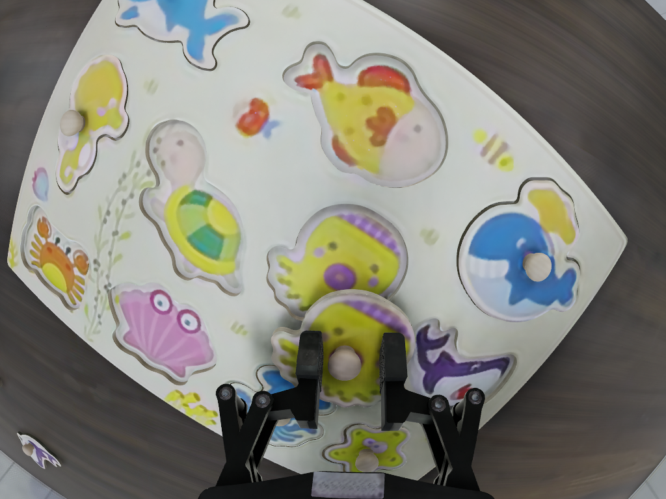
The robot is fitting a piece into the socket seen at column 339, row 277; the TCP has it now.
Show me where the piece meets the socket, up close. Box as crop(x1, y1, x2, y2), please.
crop(140, 109, 530, 499)
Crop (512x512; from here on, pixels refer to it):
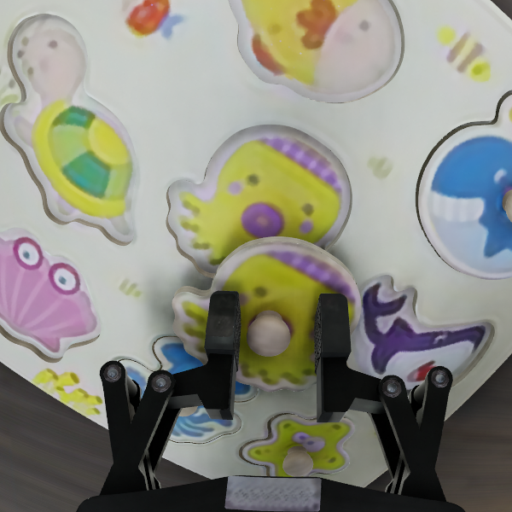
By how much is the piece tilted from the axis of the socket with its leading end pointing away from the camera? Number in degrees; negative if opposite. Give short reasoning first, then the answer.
Leading end at (268, 322)
10 mm back along its center line: (267, 341)
If it were straight, that would be at (268, 340)
The difference has a component of 1.6 px away from the camera
At about 2.71 px/mm, that's 1.6 / 2.71 = 0.6 mm
Its back end leans asin(0.6 / 10) = 3° that way, so its leading end points toward the camera
Final answer: -3
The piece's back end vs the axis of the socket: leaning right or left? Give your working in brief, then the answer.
Leading end at (268, 322)
10 mm back along its center line: (267, 341)
If it were straight, that would be at (268, 340)
The difference has a component of 1.0 px left
At about 3.37 px/mm, that's 1.0 / 3.37 = 0.3 mm
Its back end leans asin(0.3 / 10) = 2° that way, so its leading end points right
Final answer: Left
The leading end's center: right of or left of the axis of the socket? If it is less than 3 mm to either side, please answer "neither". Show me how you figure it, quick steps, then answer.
Leading end at (268, 322), socket at (261, 221)
Gap along the axis ≈ 12.6 mm
Pushed straight in, it lands at (267, 303)
Its miss has a component of 5.0 px right
Scale that way ≈ 3.04 px/mm
Offset = 5.0 / 3.04 = 1.6 mm
Final answer: neither
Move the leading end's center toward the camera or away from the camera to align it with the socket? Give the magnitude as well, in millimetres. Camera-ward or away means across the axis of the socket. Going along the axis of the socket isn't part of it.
Toward, 29.8 mm
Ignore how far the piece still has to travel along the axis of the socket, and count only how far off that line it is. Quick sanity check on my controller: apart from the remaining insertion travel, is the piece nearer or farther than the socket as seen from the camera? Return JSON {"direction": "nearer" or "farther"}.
{"direction": "farther"}
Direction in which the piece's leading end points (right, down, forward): [0.05, -0.30, 0.95]
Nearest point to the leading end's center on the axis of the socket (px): (261, 235)
